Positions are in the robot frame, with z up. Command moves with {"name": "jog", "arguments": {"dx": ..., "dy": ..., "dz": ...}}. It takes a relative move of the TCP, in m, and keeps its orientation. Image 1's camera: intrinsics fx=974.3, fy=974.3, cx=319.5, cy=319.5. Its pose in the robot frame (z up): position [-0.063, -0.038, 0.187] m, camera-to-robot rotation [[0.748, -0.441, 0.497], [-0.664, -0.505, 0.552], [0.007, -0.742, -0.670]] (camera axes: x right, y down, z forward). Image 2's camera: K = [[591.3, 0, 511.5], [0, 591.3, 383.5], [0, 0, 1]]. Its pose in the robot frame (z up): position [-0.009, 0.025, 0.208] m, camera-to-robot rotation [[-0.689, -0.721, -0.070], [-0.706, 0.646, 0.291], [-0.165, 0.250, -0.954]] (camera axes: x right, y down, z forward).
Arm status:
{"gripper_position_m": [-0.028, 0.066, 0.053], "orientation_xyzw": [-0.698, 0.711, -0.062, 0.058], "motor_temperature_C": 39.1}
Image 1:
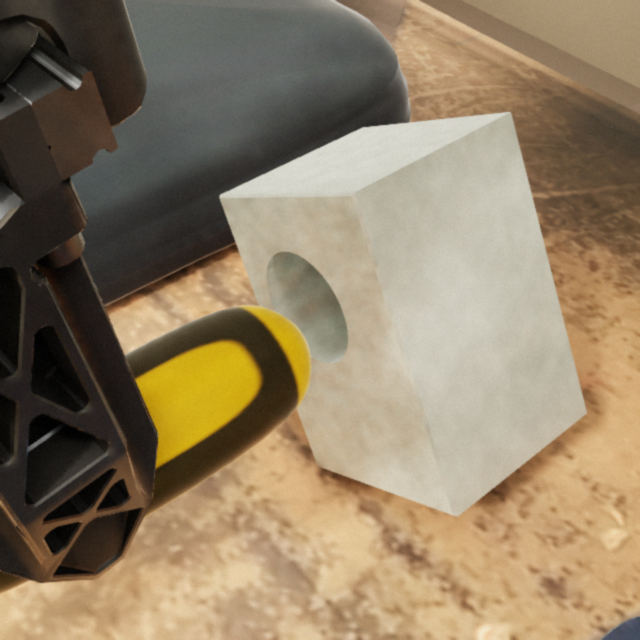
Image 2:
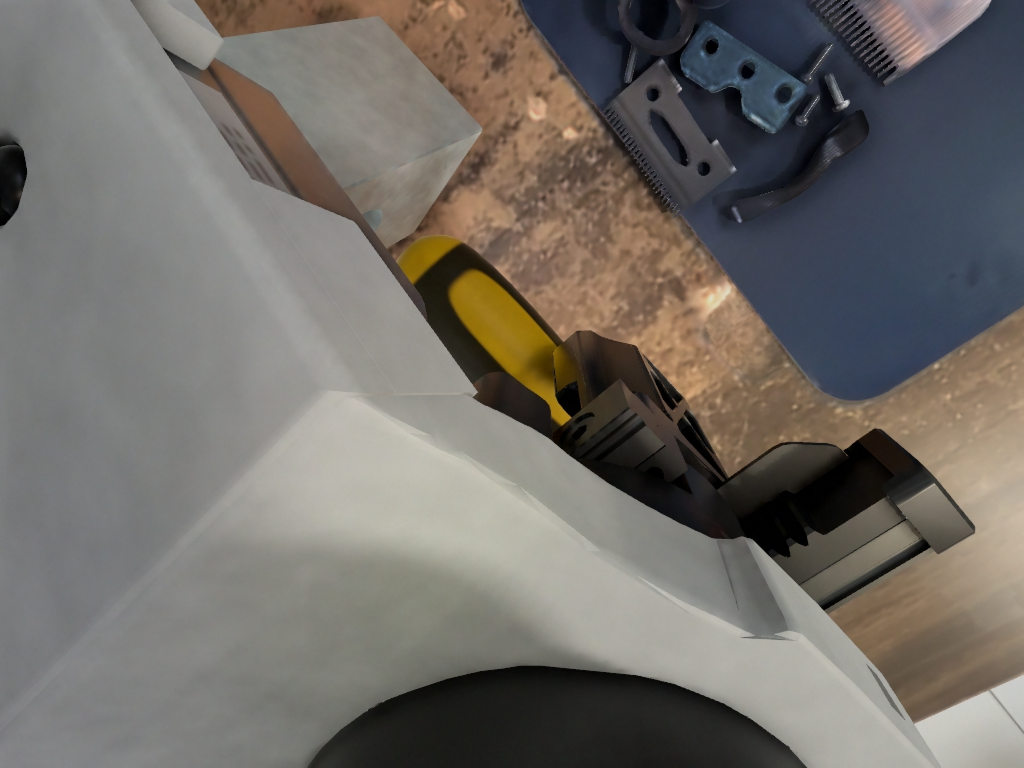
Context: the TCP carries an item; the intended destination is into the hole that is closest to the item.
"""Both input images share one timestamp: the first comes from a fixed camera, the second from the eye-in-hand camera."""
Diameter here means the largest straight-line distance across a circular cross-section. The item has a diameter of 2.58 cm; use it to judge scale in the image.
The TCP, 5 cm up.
{"name": "jog", "arguments": {"dx": 0.000, "dy": 0.000, "dz": 0.050}}
